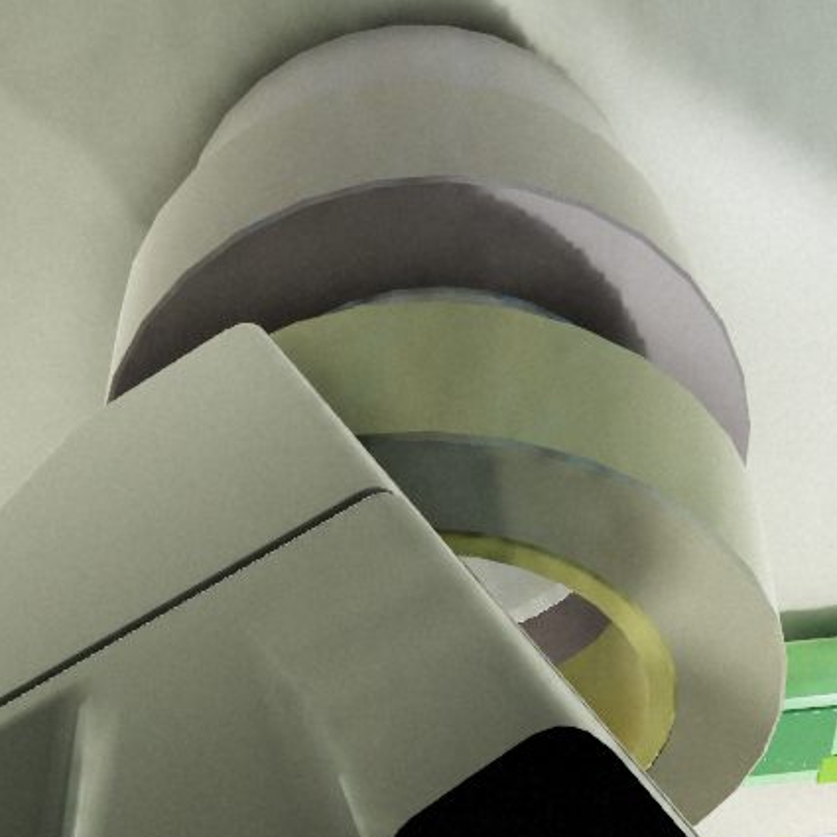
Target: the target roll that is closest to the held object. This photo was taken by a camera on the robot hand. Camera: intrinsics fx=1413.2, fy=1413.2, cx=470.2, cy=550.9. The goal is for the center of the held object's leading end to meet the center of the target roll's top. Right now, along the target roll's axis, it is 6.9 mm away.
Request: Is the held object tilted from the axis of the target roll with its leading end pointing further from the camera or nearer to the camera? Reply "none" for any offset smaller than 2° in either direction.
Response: Nearer
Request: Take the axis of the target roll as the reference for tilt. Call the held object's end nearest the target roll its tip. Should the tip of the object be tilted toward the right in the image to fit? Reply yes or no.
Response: no
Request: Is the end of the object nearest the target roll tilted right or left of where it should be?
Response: right
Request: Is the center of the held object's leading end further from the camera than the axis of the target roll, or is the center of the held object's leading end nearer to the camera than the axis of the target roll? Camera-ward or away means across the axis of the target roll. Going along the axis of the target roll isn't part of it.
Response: Further
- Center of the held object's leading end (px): [441, 563]
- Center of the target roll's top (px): [431, 484]
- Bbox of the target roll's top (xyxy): [97, 178, 749, 713]
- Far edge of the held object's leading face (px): [472, 758]
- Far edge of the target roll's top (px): [463, 711]
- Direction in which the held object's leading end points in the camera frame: [0.02, -0.70, 0.72]
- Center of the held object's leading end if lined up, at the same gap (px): [440, 553]
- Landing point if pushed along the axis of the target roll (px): [432, 494]
